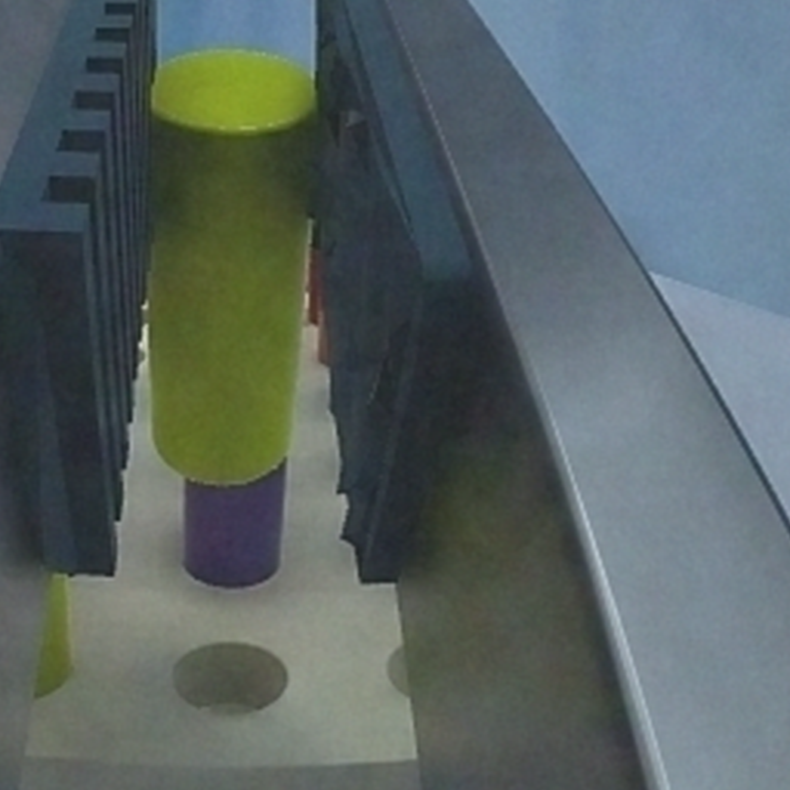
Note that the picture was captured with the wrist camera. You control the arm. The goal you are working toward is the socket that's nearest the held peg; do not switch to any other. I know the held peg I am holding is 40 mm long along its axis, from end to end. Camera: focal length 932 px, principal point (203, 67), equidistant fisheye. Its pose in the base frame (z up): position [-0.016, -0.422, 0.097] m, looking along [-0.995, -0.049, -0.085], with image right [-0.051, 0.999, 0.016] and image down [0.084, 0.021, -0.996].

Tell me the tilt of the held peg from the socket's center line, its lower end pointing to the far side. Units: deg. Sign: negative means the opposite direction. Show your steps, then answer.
If it were straight, the held peg would be seen about 63° from end-on
It's seen about 42° from end-on
Its rear end leans 63 - 42 = 21° to the near side, so its lower end points to the far side
Answer: 21
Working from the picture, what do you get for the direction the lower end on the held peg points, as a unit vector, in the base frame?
[-0.36, -0.01, -0.93]
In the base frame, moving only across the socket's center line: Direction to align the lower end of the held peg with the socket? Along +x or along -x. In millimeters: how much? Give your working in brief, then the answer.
Move right ≈ 1.8 mm, along [-0.01, 1.00, 0.00]
Move to the far side ≈ 3.0 mm, along [-1.00, -0.01, 0.00]
x: 1.8 × -0.01 + 3.0 × -1.0 = -3.0 mm
Answer: -x, 3.0 mm
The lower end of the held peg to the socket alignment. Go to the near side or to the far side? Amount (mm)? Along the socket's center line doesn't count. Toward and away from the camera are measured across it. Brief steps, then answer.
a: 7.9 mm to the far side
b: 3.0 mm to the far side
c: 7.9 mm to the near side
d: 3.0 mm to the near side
Lower end at (222, 434), socket at (230, 675)
Gap along the axis ≈ 36.6 mm
Pushed straight in, it lands at (214, 690)
Its miss has a component of 15.6 px to the near side
Scale that way ≈ 5.24 px/mm
Offset = 15.6 / 5.24 = 3.0 mm
Answer: b
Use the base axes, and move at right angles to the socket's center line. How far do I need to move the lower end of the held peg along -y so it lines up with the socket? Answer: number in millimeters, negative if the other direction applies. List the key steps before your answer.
Move right ≈ 1.8 mm, along [-0.01, 1.00, 0.00]
Move to the far side ≈ 3.0 mm, along [-1.00, -0.01, 0.00]
y: 1.8 × 1.0 + 3.0 × -0.01 = 1.8 mm
Answer: -1.8
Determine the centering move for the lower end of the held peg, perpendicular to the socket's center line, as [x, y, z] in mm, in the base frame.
[-3.0, 1.8, 0.0]
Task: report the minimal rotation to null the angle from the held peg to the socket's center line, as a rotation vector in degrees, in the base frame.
[1, -21, 0]
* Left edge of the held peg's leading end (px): (152, 431)
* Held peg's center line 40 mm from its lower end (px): (231, 88)
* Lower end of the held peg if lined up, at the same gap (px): (239, 422)
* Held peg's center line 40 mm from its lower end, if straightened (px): (230, 44)
